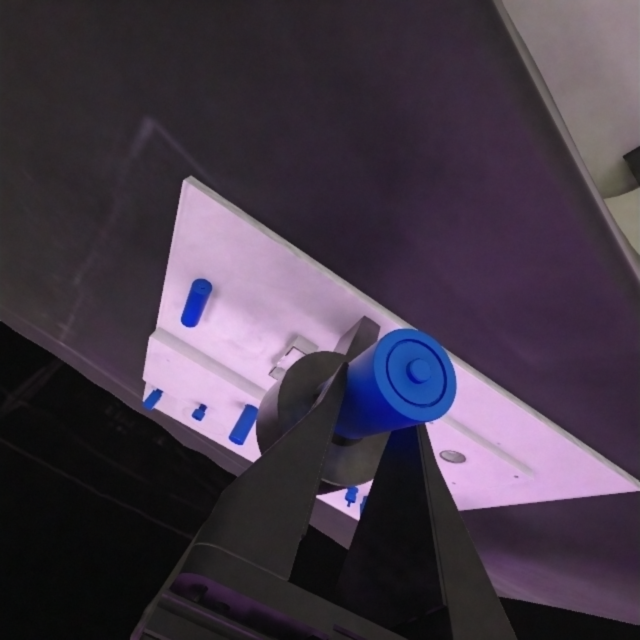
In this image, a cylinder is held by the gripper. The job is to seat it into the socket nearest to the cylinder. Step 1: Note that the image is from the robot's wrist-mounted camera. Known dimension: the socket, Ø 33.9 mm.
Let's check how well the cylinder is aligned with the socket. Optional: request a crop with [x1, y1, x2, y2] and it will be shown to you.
[280, 310, 490, 520]
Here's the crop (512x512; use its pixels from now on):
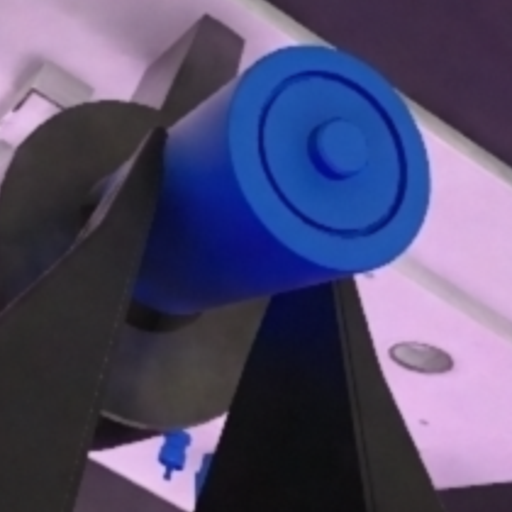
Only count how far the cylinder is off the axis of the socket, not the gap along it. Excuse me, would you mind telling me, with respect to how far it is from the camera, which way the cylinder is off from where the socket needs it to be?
Too far from the camera
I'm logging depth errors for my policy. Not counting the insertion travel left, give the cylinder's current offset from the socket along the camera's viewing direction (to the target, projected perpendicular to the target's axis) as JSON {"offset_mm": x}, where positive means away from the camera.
{"offset_mm": 1.7}
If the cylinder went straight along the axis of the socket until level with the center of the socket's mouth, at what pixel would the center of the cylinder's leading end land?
[153, 240]
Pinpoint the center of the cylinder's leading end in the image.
[172, 229]
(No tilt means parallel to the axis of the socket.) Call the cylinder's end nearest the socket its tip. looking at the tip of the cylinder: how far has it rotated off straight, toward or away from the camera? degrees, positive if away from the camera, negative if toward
+13°
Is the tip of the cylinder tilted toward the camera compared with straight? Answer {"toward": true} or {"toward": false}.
{"toward": false}
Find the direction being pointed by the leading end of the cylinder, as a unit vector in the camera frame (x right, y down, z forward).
[-0.31, 0.41, 0.86]
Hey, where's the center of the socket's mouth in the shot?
[149, 246]
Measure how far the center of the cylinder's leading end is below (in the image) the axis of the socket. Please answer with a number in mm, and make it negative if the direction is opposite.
-0.6
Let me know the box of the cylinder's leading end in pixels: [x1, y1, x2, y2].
[96, 150, 244, 314]
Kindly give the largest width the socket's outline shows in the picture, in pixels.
170 px
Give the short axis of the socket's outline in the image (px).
133 px
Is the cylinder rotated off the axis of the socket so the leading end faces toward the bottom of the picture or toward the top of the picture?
up
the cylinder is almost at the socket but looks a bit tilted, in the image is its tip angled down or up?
its tip is angled up.
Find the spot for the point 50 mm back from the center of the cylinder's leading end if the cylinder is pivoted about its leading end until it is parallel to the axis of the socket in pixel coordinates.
[340, 124]
